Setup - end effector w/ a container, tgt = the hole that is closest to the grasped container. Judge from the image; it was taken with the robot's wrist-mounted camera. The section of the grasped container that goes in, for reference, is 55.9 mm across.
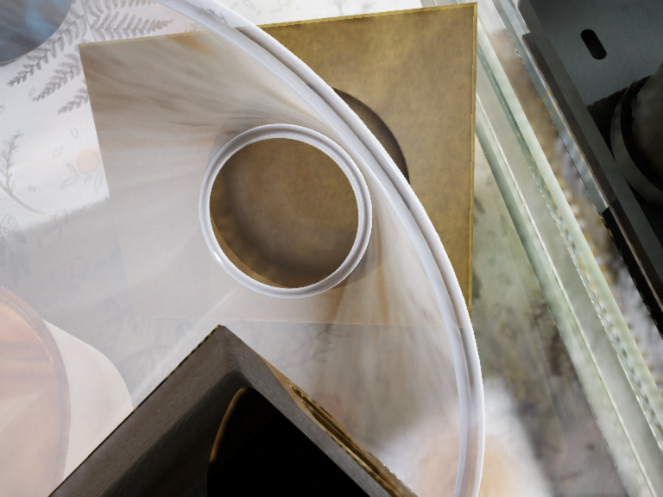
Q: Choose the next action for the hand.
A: Tilt the container's rear end 3.2° left and 2.9° down in the image, pivoting on its leading end. Shift the container 4.8 mm right and 5.4 mm up in the image. Then guide it straight in.
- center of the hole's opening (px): (303, 193)
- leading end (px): (284, 214)
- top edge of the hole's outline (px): (301, 82)
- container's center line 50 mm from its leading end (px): (217, 270)
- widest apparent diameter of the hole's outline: 213 px
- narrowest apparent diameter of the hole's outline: 199 px
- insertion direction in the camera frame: [0.21, -0.31, 0.93]
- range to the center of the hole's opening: 13.9 cm
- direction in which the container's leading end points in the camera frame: [0.15, -0.27, 0.95]
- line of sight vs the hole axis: 19.7°
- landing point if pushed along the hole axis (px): (287, 211)
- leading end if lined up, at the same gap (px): (300, 196)
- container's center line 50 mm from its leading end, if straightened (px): (204, 281)
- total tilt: 4.3°
